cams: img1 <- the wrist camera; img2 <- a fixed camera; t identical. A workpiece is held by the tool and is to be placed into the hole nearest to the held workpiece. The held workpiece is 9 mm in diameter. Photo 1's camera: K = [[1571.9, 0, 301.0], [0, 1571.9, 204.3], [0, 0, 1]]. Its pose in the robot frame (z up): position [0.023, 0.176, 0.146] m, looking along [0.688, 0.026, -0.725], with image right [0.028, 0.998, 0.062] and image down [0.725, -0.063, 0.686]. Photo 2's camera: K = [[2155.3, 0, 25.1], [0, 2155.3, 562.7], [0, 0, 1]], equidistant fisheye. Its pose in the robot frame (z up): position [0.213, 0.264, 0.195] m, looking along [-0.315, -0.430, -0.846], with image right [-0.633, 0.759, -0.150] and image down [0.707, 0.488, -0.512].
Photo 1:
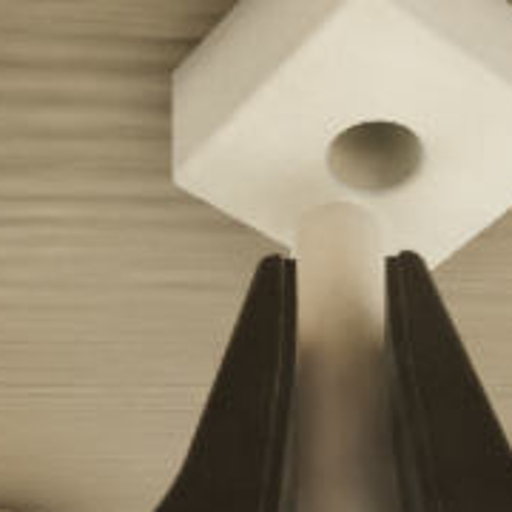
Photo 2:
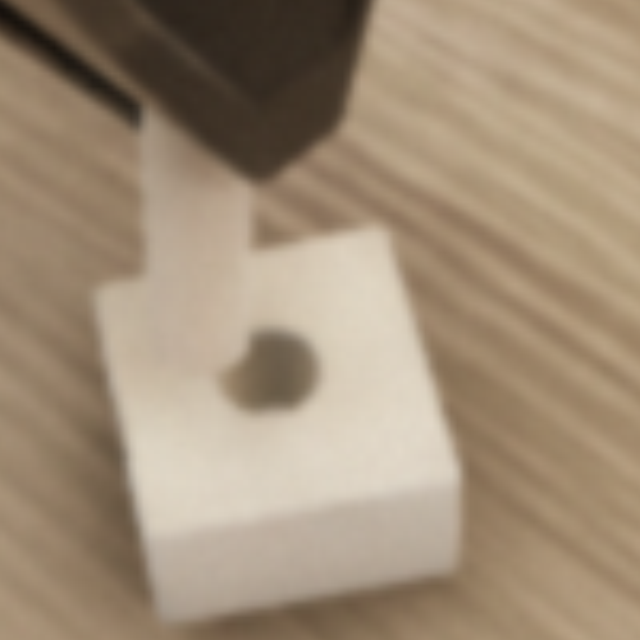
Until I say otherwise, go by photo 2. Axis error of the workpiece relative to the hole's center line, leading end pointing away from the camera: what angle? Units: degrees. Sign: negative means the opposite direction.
-11
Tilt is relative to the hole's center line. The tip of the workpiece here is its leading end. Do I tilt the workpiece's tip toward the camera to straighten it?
No.
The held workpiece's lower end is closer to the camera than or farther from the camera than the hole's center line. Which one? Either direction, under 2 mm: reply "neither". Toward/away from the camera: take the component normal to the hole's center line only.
neither
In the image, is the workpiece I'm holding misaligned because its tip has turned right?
No
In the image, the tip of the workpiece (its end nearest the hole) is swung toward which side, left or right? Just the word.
left
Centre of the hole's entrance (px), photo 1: (375, 161)
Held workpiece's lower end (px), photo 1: (338, 240)
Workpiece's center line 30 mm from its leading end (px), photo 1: (345, 445)
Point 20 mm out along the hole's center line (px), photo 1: (397, 315)
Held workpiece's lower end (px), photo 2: (197, 344)
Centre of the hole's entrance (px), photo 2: (267, 369)
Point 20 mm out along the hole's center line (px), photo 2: (253, 230)
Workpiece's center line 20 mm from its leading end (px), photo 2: (197, 165)
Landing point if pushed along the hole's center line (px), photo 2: (203, 381)
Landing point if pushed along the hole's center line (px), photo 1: (333, 198)
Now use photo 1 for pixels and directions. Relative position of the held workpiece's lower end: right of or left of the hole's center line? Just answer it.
Left
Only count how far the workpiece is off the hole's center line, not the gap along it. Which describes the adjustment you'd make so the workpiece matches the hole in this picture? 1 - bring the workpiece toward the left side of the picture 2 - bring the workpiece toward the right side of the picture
2
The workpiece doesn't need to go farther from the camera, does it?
No, it doesn't.
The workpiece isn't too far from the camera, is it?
Yes, it is.
